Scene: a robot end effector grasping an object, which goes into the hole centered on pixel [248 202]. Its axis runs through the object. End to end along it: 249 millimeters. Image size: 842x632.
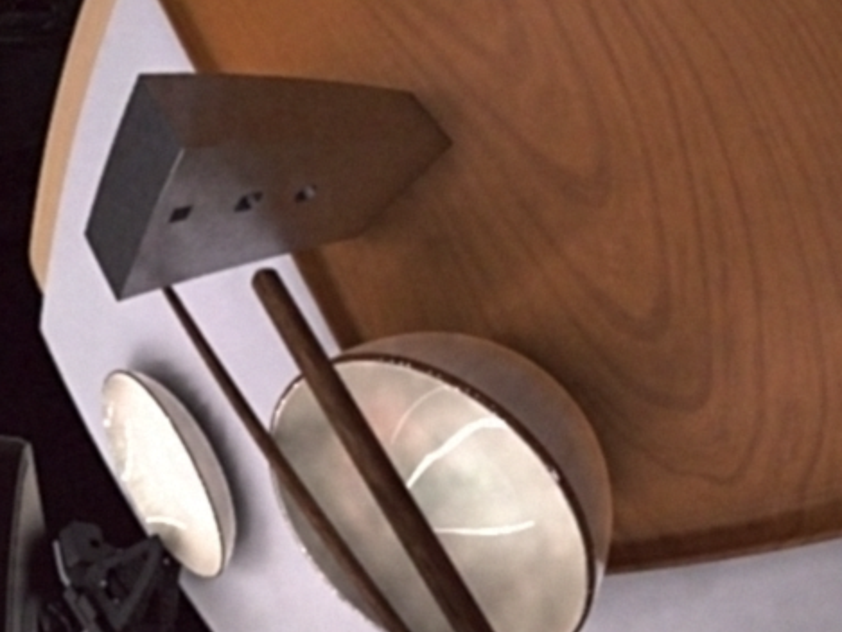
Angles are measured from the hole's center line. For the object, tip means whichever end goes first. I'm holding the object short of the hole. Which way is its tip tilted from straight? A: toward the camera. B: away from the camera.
B

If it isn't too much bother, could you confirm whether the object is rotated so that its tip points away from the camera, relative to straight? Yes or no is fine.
Yes

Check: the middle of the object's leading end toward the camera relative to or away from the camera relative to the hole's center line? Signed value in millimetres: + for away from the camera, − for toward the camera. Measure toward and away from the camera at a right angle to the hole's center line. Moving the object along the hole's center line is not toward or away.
-6

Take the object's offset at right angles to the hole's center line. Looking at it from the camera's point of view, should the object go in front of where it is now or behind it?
behind

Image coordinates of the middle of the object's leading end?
(262, 275)

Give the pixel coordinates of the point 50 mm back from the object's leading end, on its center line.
(367, 453)

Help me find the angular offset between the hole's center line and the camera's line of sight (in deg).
63°

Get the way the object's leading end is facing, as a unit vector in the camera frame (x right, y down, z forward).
[-0.50, -0.82, 0.29]

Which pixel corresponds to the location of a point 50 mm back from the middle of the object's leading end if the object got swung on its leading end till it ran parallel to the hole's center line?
(375, 455)

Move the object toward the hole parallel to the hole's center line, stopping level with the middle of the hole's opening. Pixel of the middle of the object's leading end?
(220, 208)
